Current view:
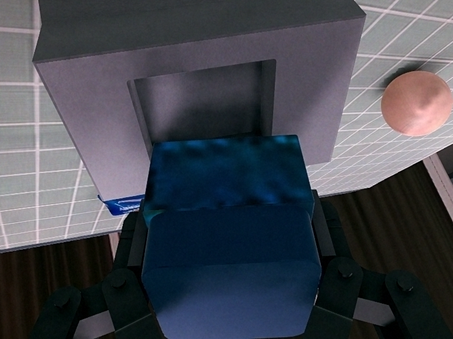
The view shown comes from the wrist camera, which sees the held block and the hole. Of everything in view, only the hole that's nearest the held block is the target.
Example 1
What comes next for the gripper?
Tilt the held block's tail end 8 degrees to the right and 6 degrees away from the viewer, pivoting on its leading end. Move the held block 2.5 mm to the left and 22.4 mm toward the viewer. Then guide it straight in.
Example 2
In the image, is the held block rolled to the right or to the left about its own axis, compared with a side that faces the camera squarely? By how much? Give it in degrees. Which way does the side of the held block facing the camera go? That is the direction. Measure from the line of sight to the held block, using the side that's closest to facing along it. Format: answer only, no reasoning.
1 degree left
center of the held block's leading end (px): [228, 187]
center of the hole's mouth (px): [208, 125]
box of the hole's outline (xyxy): [125, 58, 276, 178]
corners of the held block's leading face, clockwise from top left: [152, 142], [298, 133], [289, 223], [174, 229]
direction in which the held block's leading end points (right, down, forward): [-0.03, -0.70, 0.72]
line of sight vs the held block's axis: 47 degrees
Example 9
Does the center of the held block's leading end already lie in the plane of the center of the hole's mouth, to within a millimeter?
no
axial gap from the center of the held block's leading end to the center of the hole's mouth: 22.4 mm
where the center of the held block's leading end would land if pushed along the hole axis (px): [220, 154]
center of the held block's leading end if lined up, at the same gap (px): [216, 159]
